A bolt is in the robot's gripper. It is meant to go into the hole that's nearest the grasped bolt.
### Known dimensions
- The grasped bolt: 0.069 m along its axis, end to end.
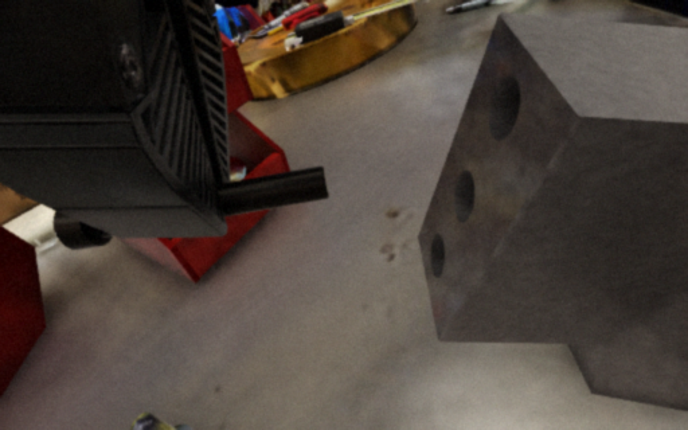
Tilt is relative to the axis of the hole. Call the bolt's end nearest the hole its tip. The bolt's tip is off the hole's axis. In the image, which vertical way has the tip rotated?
Up

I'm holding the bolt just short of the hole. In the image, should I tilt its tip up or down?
Down

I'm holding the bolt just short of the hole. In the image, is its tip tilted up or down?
Up

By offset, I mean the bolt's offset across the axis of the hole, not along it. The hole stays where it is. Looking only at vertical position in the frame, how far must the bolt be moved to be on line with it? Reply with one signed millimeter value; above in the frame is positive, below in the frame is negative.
-2.0 mm

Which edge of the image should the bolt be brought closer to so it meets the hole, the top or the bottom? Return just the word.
bottom

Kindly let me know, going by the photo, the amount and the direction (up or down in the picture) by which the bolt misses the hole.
Up, 2.0 mm

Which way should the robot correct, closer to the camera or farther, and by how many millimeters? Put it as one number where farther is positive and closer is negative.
-3.7 mm

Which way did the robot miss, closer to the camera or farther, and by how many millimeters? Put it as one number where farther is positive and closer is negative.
+3.7 mm

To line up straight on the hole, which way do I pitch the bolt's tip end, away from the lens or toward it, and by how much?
Away from the lens, 7°

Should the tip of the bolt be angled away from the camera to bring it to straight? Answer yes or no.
yes

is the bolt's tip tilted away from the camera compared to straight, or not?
no
